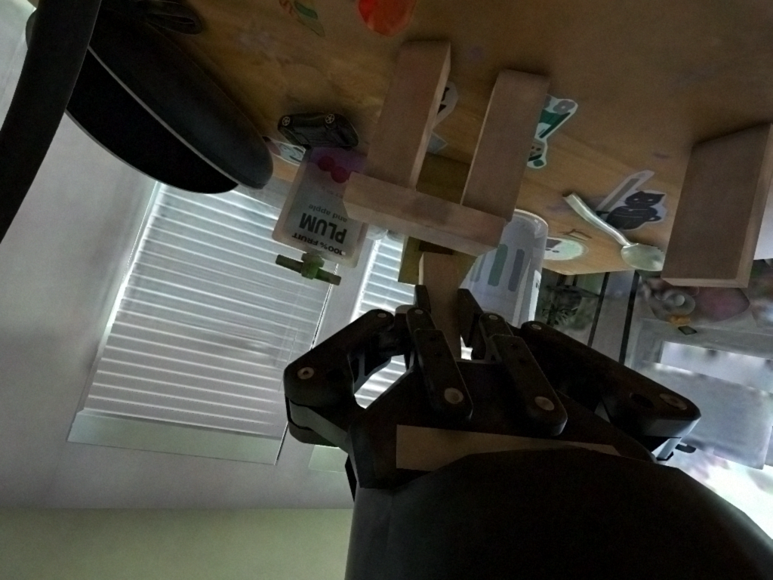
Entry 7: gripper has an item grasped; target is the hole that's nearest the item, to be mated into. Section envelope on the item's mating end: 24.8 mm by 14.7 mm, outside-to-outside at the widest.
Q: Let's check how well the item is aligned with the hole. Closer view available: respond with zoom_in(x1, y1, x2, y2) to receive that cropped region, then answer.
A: zoom_in(350, 200, 510, 360)
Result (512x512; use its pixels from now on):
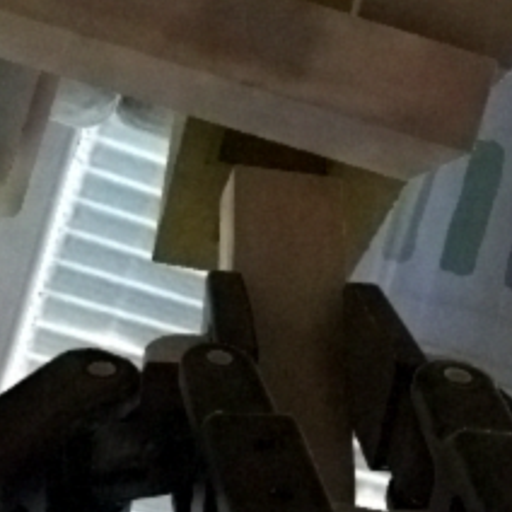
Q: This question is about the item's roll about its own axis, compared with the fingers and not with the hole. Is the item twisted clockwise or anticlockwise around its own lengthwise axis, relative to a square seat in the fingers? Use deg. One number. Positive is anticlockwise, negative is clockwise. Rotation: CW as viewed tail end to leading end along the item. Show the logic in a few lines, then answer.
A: Across its leading end, its midline runs from (227,180) to (332,193)
Square in the fingers, that would run from (226,183) to (333,191)
So it's rolled about 5° clockwise
So: -5
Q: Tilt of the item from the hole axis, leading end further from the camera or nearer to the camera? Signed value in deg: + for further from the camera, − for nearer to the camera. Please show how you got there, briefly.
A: If it were straight, the item would be seen about 47° from end-on
It's seen about 57° from end-on
Its tail end leans 57 - 47 = 10° further from the camera, so its leading end points nearer to the camera
So: -10
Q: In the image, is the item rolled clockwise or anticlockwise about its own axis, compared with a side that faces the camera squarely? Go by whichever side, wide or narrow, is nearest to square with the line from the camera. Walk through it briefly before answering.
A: Across its leading end, its midline runs from (227,180) to (332,193)
Square to the camera, that would run from (225,188) to (335,185)
So it's rolled about 16° clockwise
So: clockwise
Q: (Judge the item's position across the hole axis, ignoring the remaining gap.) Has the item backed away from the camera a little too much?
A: Yes
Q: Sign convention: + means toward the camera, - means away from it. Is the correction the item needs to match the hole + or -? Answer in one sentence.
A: The correction is +.
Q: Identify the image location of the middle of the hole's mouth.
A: (280,146)
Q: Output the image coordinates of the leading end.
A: (279,187)
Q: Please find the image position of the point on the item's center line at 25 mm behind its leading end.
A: (280,284)
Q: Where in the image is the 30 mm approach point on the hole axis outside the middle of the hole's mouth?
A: (276,246)
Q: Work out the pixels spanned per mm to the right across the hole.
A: 4.4
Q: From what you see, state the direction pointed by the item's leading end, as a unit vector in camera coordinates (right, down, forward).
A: [0.08, -0.90, 0.42]
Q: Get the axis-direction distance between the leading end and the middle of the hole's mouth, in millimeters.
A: 8.8
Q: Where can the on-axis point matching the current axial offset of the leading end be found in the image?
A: (279,173)
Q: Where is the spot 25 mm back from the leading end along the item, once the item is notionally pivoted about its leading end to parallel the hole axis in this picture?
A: (276,273)
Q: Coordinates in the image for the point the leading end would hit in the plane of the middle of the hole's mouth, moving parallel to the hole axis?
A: (280,159)
